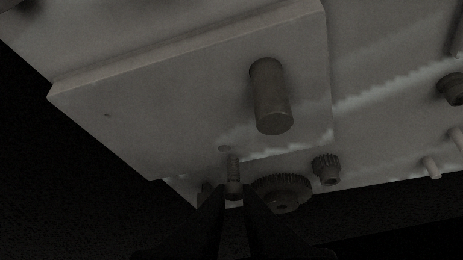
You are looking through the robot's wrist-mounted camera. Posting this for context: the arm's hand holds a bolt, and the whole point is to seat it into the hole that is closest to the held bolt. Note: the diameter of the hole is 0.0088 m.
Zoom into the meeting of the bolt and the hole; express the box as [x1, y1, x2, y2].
[190, 120, 290, 220]
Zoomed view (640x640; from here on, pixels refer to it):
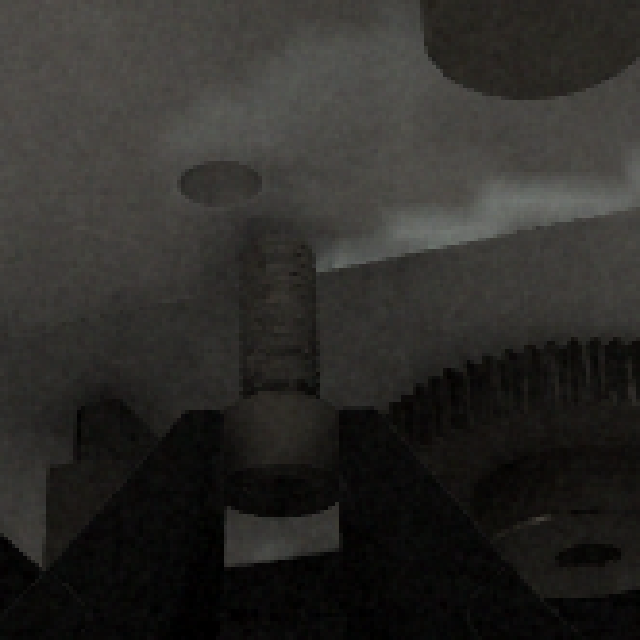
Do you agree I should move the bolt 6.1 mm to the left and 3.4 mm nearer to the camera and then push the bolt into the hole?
Yes. It's already straight, so go ahead.
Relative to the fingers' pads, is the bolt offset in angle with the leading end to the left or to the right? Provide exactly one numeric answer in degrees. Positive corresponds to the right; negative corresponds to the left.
-1
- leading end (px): (277, 254)
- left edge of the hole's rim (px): (179, 186)
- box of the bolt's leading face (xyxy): [240, 234, 315, 274]
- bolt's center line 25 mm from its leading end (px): (281, 462)
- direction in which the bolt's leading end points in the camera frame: [-0.01, -0.77, 0.63]
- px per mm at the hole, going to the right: 9.0
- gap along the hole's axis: 7.1 mm
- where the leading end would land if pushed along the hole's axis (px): (275, 201)
